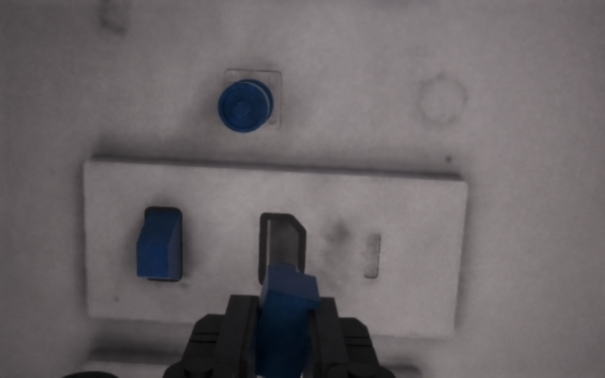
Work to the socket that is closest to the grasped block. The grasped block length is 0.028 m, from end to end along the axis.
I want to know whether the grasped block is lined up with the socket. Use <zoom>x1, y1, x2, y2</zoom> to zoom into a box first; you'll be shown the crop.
<zoom>200, 188, 390, 378</zoom>
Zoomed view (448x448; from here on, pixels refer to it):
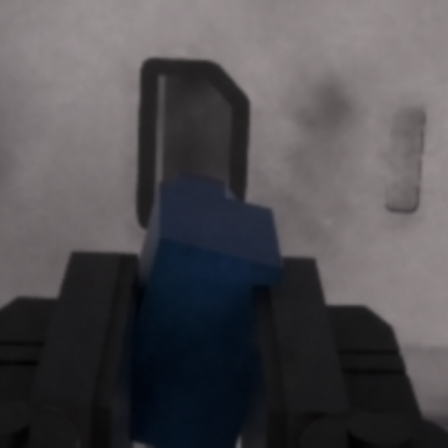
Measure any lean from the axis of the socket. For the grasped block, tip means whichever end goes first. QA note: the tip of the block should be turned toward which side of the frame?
Right
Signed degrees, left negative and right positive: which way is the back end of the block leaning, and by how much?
+4°
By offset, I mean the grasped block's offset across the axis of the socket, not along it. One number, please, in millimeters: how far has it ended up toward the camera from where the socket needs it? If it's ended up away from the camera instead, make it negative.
-3 mm
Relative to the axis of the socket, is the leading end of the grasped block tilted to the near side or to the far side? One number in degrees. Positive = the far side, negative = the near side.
1
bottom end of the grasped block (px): [193, 250]
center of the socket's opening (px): [193, 147]
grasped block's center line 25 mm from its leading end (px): [192, 341]
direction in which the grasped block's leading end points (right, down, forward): [-0.02, -0.20, 0.98]
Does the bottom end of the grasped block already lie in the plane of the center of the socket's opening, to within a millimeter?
no
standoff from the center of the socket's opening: 28 mm
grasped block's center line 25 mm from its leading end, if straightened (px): [175, 342]
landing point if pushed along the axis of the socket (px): [209, 174]
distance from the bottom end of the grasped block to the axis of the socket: 4 mm
